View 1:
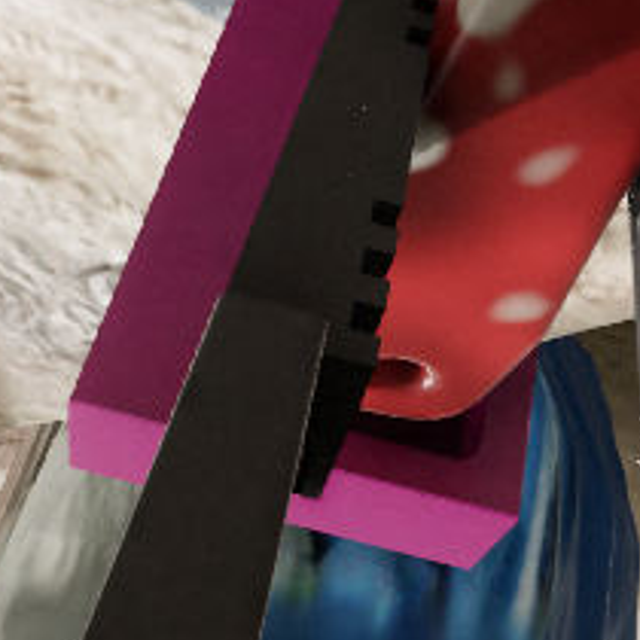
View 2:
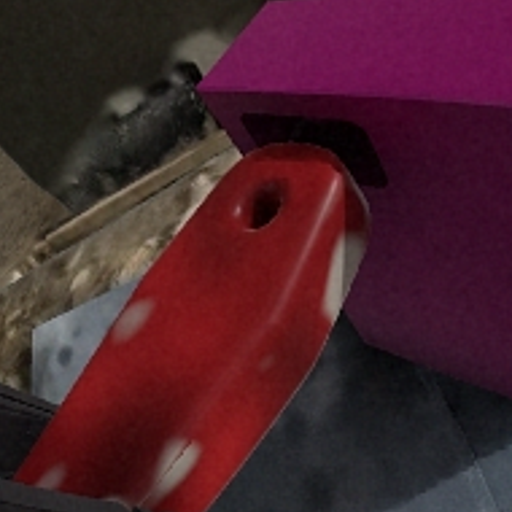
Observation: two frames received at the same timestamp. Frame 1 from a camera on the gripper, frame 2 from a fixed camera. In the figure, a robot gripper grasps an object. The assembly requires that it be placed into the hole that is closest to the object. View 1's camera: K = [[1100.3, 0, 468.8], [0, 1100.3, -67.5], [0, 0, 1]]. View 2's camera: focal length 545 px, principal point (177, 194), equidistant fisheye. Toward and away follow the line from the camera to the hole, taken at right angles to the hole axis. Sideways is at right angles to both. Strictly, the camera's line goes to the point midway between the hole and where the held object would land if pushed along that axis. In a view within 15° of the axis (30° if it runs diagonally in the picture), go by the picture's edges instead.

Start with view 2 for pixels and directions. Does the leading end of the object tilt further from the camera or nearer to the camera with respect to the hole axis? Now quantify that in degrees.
nearer, 3 degrees

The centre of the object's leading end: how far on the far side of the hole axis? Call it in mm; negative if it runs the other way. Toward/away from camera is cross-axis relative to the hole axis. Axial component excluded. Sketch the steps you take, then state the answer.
View 2: leading end at (319, 165), hole at (311, 149)
View 1: leading end at (382, 367), hole at (396, 384)
Let g be the gap along the axis, d the offset away from view 2's camera, and s the offset to the right in view 2
s ≈ 2.3 mm
In view 2 it looks 1.3 mm out along the axis: 0.86 g + 0.51 d - 0.01 s = 1.3
In view 1 it looks 0.8 mm out along the axis: 0.39 g + 0.83 d + 0.4 s = 0.8
Solving: g = 2.3 mm, d = -1.2 mm
So: -1.2

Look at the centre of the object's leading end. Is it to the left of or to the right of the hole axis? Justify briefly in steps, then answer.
Leading end at (319, 165), hole at (311, 149)
Gap along the axis ≈ 2.3 mm
Pushed straight in, it lands at (326, 153)
Its miss has a component of 15.4 px to the right
Scale that way ≈ 6.71 px/mm
Offset = 15.4 / 6.71 = 2.3 mm
So: right

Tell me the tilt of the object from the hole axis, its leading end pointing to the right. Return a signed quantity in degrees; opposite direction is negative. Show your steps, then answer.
Leading end at (319, 165)
50 mm back along its center line: (121, 467)
If it were straight, that would be at (113, 465)
The difference has a component of 8.1 px to the right
At about 7.88 px/mm, that's 8.1 / 7.88 = 1.0 mm
Its tail end leans asin(1.0 / 50) = 1° that way, so its leading end points to the left
So: -1

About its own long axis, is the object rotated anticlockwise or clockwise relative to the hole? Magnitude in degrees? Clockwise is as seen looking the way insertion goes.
anticlockwise, 3 degrees
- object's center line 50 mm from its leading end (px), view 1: (501, 141)
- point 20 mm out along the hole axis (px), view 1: (433, 319)
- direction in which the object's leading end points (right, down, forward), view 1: [-0.28, 0.69, 0.67]
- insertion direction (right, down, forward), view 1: [-0.25, 0.66, 0.71]
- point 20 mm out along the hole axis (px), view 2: (240, 256)
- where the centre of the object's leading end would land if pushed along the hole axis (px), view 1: (378, 374)
